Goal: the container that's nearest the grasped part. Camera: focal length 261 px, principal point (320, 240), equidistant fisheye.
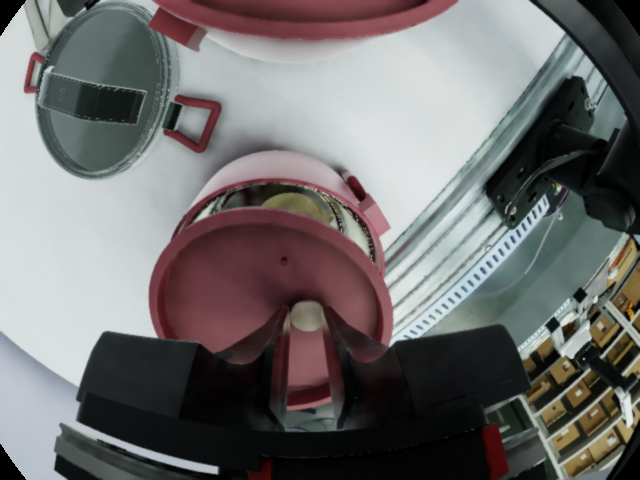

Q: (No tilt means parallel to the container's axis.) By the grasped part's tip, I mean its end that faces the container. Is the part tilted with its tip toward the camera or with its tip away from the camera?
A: It's tilted 11° with its tip away from the camera.

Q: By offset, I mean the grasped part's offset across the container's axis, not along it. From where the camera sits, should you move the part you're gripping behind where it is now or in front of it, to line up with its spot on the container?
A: In front

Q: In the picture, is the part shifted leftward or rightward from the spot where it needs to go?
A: It's shifted leftward.

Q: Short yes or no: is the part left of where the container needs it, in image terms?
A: Yes

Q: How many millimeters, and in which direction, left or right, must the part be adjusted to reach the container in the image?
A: 4 mm, right

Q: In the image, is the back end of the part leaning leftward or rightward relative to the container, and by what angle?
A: Leftward, 6°

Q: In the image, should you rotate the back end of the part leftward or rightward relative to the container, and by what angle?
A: Rightward, 6°
